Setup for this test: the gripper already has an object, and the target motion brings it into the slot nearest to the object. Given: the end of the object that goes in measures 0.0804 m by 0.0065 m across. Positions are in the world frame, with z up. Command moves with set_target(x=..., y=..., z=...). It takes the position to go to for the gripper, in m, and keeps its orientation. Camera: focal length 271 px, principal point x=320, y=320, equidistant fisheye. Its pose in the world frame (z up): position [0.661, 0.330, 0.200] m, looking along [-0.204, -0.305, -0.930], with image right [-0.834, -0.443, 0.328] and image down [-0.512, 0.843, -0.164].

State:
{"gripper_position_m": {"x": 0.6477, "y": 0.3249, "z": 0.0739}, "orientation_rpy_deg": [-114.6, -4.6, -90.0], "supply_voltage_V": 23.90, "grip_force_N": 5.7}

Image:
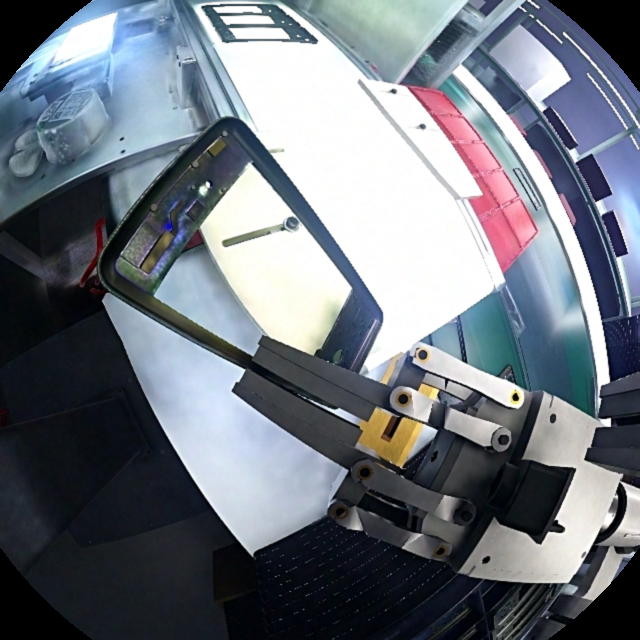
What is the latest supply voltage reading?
23.90 V

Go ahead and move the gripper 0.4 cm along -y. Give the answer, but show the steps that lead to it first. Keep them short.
Now at {"x": 0.6477, "y": 0.3249, "z": 0.0739}
Move by {"x": 0.0000, "y": -0.0040, "z": 0.0000}
x: 0.6477 + 0.0000 = 0.6477
y: 0.3249 - 0.0040 = 0.3209
z: 0.0739 + 0.0000 = 0.0739
So: set_target(x=0.6477, y=0.3209, z=0.0739)
